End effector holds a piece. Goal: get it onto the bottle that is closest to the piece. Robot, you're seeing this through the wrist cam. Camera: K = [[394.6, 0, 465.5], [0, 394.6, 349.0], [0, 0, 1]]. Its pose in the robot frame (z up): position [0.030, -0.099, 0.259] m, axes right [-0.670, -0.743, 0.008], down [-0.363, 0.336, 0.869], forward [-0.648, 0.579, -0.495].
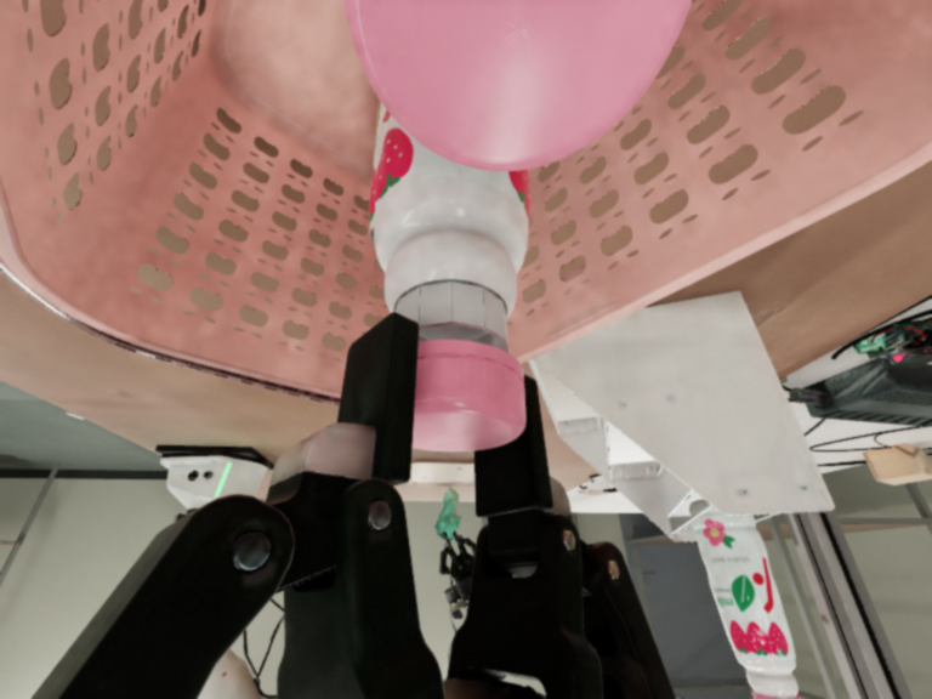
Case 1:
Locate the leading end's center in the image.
(450, 376)
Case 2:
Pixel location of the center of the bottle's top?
(450, 354)
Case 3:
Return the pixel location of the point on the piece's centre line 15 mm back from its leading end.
(448, 429)
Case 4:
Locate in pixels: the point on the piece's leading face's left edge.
(377, 374)
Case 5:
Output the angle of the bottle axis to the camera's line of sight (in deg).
61 deg
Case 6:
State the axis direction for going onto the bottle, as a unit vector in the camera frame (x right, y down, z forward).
[-0.01, -0.87, 0.49]
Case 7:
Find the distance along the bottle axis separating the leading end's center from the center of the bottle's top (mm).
8.7 mm
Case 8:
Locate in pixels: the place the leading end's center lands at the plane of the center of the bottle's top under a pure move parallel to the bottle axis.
(450, 348)
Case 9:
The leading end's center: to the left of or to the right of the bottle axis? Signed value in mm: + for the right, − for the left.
-0.1
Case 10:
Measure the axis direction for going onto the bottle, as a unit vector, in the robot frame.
[0.00, 0.00, -1.00]
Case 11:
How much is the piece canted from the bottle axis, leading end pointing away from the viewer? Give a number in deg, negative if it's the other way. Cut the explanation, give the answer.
-1
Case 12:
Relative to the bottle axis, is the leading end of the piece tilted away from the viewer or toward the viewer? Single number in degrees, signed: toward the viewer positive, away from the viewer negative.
+1
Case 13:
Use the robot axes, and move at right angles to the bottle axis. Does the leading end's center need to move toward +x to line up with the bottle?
no
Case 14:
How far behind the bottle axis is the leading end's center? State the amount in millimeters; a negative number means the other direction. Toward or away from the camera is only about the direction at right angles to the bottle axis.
-3.5
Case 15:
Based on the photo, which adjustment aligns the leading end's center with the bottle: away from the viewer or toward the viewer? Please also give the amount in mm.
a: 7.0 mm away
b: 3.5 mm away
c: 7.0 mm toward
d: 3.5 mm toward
b
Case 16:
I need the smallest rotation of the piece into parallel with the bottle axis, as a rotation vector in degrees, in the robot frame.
[1, 0, 0]
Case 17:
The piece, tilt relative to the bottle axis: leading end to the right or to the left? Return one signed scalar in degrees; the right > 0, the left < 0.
+1
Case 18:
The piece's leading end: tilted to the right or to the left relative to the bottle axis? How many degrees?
right, 1 deg
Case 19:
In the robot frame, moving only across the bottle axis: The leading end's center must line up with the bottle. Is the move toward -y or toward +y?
+y
